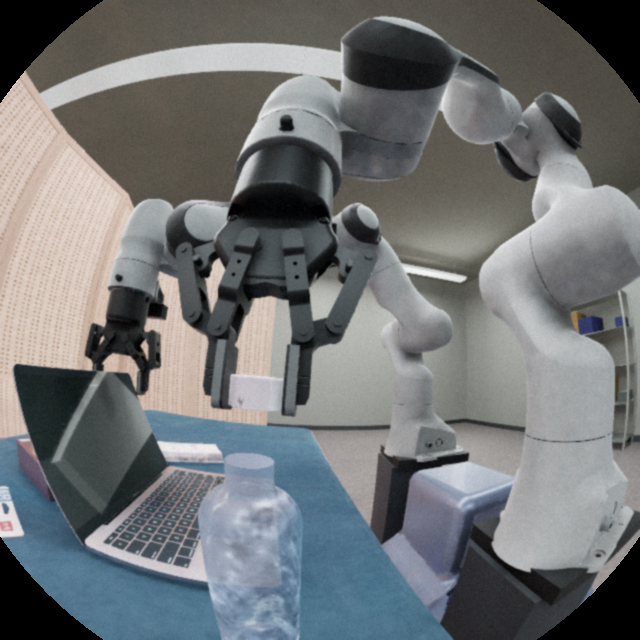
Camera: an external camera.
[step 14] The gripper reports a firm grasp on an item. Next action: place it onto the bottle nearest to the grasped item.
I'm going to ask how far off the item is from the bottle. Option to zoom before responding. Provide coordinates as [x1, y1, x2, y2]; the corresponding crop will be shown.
[170, 340, 330, 500]
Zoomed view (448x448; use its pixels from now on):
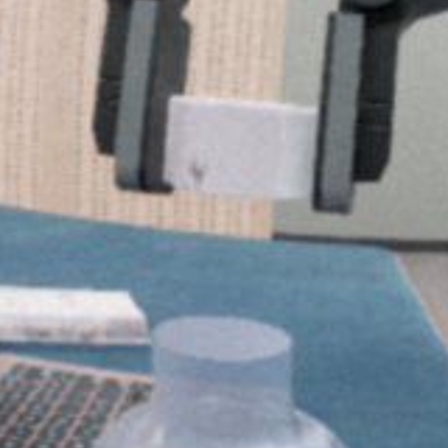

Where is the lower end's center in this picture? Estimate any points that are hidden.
(242, 186)

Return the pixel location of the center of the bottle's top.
(222, 336)

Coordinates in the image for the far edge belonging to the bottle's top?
(223, 316)

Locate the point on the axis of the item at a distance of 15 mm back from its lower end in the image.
(247, 113)

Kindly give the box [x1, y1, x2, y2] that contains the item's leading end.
[163, 174, 321, 200]

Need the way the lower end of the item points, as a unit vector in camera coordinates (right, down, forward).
[-0.07, 0.98, -0.20]

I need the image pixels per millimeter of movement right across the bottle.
5.4

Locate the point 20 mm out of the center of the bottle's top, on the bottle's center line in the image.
(225, 234)

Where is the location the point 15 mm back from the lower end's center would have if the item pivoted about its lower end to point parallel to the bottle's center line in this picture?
(247, 113)

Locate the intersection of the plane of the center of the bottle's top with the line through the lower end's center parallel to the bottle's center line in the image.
(237, 314)

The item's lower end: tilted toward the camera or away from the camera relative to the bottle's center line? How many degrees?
Away, 0.7°

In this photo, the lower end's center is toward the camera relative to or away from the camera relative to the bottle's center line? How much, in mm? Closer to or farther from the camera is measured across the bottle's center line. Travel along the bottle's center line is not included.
Away, 15.4 mm

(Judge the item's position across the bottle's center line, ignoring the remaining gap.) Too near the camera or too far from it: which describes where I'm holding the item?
Too far from it.

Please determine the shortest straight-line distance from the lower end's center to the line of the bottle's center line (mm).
15.6 mm
